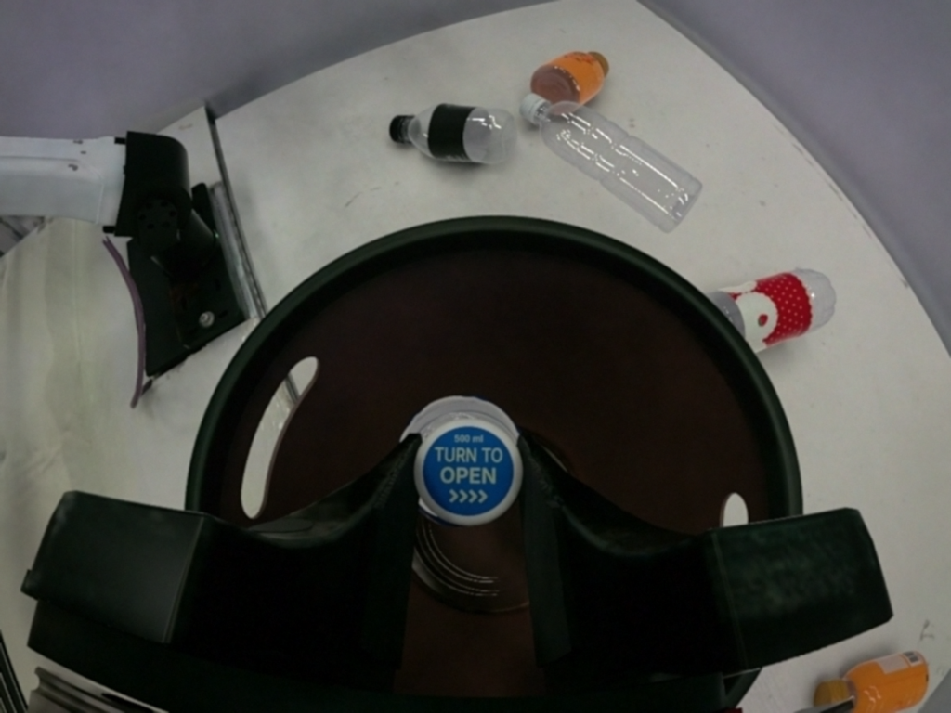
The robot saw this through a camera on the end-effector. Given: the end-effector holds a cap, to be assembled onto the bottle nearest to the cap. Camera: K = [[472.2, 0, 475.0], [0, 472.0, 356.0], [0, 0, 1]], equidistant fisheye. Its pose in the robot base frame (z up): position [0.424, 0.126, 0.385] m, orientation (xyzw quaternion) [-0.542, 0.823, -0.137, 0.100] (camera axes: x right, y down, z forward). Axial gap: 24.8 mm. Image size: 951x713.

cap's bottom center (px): (469, 474)
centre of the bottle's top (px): (456, 445)
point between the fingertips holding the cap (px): (469, 430)
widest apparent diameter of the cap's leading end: 103 px
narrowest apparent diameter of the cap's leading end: 101 px
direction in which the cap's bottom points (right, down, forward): [0.01, 0.31, 0.95]
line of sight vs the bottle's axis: 9°
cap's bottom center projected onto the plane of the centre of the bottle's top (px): (471, 480)
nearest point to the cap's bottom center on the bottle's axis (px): (451, 433)

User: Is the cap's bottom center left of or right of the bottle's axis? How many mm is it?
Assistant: right, 5.4 mm

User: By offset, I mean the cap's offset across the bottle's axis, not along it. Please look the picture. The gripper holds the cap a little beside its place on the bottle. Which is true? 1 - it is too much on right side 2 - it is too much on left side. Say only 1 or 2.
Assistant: 1

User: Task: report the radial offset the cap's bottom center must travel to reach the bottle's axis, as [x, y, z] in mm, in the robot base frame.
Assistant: [13.8, -0.1, 0.0]

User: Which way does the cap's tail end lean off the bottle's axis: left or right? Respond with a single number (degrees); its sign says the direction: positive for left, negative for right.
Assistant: 0

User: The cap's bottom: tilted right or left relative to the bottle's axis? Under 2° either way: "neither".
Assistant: neither

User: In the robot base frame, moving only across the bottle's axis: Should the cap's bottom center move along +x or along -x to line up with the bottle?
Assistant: +x

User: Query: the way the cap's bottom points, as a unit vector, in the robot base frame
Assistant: [0.02, 0.00, -1.00]

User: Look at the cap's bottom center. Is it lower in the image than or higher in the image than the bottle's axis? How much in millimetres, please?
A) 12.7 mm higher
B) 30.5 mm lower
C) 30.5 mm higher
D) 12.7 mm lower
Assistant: D

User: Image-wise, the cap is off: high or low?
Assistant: Low
